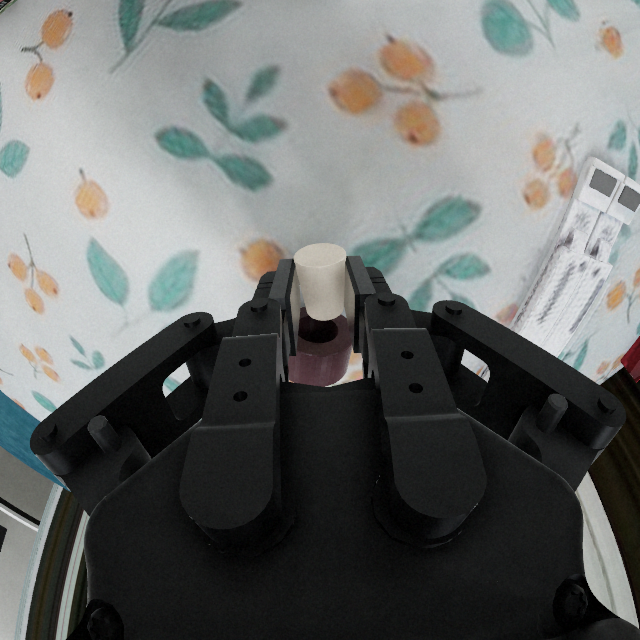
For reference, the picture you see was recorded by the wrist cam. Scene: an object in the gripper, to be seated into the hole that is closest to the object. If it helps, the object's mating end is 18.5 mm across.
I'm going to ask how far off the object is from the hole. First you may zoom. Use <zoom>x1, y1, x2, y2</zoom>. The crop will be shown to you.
<zoom>240, 200, 380, 340</zoom>
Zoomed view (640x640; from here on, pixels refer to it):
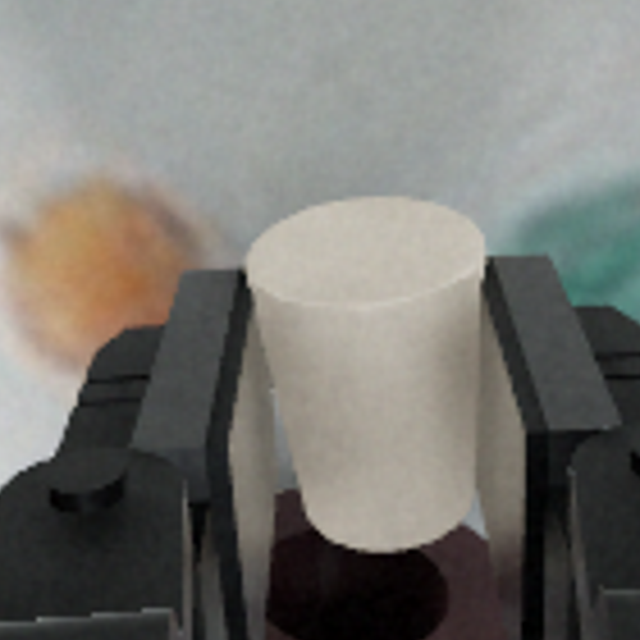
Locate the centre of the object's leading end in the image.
[389, 499]
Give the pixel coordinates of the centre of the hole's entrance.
[350, 587]
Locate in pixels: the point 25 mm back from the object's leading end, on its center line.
[366, 265]
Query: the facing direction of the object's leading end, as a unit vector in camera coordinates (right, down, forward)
[0.09, 0.77, 0.64]
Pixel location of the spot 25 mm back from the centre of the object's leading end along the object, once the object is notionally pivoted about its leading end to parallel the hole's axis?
[422, 260]
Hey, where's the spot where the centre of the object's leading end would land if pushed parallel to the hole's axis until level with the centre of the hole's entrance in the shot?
[377, 582]
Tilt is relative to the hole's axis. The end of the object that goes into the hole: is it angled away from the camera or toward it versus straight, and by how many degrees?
Away from the camera, 3.5°
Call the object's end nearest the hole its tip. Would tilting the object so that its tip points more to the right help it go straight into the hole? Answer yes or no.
no
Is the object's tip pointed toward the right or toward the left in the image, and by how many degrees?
Toward the right, 10.8°
